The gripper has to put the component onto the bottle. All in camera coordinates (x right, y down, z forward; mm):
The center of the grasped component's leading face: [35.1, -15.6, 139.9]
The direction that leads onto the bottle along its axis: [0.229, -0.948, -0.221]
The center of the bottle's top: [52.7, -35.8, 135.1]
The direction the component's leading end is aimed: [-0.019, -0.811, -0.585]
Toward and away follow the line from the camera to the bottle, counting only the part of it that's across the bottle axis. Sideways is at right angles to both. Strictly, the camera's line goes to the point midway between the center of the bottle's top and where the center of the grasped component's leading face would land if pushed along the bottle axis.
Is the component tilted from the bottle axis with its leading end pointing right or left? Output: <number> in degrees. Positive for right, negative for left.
-5.9

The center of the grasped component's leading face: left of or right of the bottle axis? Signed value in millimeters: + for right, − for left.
-12

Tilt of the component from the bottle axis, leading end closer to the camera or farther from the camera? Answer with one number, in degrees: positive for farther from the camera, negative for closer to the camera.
-26.1
